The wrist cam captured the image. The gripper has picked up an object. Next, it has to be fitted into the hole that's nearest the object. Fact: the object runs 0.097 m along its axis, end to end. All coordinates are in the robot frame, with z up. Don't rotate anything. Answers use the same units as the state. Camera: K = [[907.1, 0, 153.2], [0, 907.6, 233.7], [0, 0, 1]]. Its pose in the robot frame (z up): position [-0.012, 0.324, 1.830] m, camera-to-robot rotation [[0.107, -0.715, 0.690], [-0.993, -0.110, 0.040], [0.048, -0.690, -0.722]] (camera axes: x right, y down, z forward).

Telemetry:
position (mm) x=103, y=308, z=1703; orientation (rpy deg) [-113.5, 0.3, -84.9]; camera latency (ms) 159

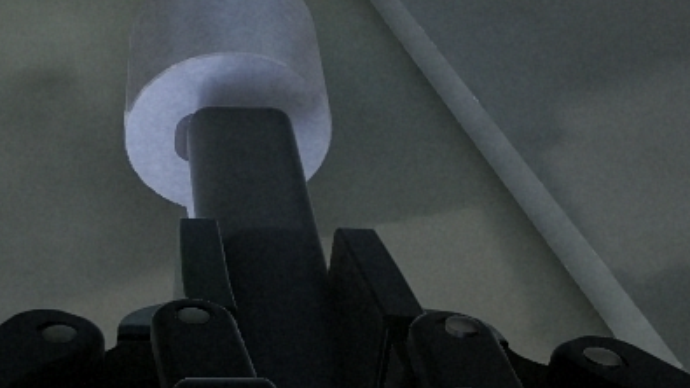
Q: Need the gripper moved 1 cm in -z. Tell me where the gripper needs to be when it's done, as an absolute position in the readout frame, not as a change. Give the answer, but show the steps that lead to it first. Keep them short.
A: Now at x=103, y=308, z=1703
Move by x=0, y=0, z=-10
x: 103 + 0 = 103
y: 308 + 0 = 308
z: 1703 - 10 = 1693
Final answer: x=103, y=308, z=1693
